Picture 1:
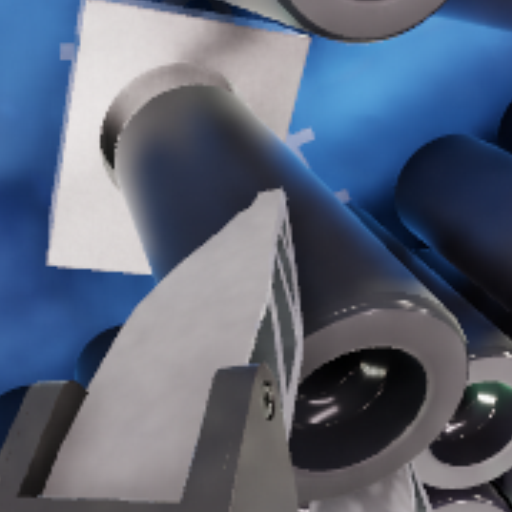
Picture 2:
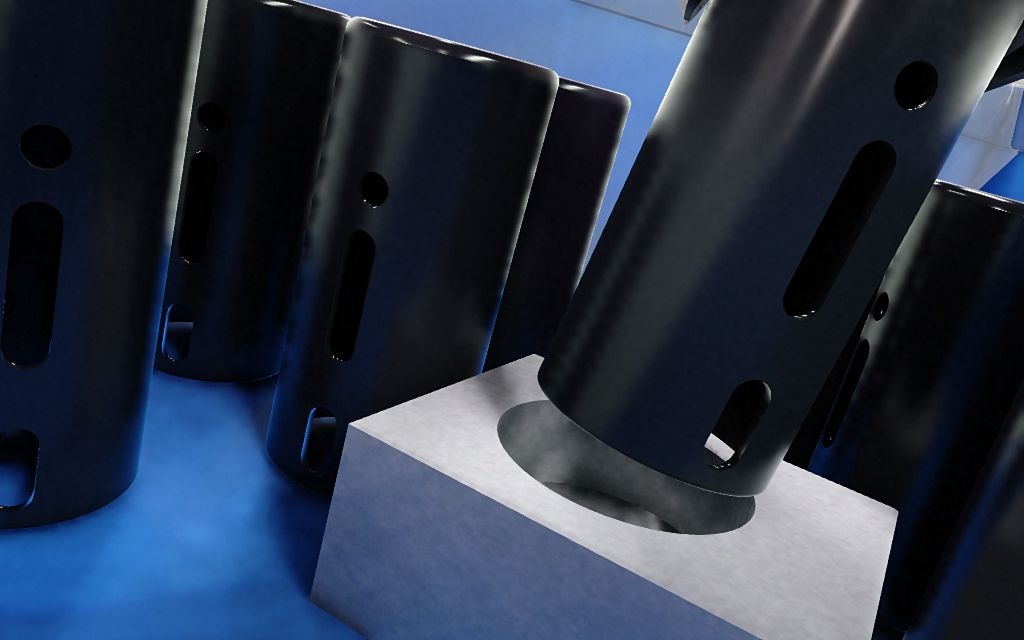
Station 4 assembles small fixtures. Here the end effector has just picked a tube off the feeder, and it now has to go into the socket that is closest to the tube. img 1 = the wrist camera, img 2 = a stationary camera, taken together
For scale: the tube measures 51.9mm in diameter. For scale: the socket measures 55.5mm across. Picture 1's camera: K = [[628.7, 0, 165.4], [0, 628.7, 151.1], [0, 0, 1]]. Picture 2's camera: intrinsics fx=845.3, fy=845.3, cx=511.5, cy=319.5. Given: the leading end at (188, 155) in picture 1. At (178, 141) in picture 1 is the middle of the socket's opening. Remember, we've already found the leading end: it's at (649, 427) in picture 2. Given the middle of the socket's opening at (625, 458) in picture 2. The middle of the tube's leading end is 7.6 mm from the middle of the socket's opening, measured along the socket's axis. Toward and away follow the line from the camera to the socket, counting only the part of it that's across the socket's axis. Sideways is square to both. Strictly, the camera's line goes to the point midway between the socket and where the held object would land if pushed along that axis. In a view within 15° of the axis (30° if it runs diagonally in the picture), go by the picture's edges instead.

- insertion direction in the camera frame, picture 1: [-0.16, -0.31, 0.94]
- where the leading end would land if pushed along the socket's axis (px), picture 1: (184, 148)
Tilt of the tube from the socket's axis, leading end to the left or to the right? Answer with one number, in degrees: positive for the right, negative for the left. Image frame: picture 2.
-8
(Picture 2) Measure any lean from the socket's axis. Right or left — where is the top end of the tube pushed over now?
It is pushed over to the right.
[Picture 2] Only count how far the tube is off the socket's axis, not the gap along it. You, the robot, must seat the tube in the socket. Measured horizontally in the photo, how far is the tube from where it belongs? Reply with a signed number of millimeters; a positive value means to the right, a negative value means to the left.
+3 mm
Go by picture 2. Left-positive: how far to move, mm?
3 mm
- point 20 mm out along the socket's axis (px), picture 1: (190, 160)
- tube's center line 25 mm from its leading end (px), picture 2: (702, 321)
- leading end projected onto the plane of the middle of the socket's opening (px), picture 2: (638, 459)
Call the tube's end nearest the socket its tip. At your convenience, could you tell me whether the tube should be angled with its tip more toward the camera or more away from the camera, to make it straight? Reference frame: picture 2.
Away
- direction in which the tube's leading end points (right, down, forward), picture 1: [-0.24, -0.43, 0.87]
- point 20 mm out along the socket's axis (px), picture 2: (653, 372)
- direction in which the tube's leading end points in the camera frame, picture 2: [-0.40, 0.89, 0.22]
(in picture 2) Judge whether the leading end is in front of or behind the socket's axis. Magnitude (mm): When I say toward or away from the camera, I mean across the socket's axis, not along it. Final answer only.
2 mm behind
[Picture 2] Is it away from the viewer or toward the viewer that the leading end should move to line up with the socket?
toward
